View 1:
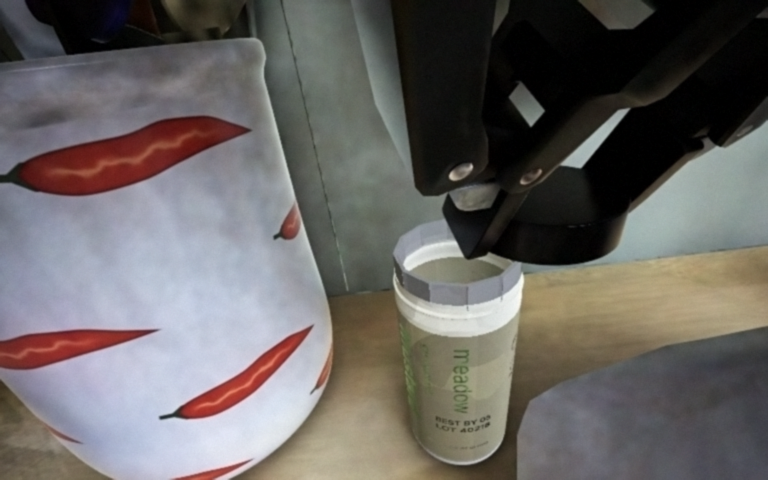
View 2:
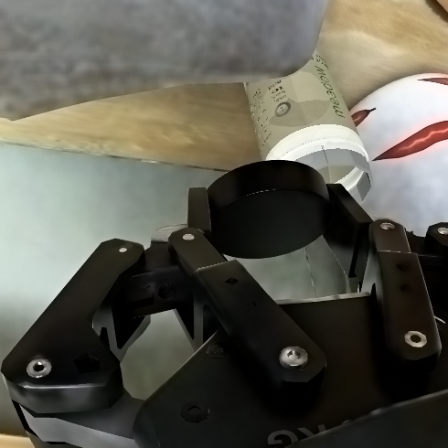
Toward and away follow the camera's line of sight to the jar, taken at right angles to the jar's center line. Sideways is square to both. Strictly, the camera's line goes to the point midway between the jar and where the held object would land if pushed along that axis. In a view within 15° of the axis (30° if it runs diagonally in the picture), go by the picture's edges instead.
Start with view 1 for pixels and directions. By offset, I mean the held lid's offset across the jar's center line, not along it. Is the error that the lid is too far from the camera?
Yes

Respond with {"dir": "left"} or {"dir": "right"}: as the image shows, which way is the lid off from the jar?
{"dir": "right"}

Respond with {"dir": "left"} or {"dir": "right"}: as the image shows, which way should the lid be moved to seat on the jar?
{"dir": "left"}
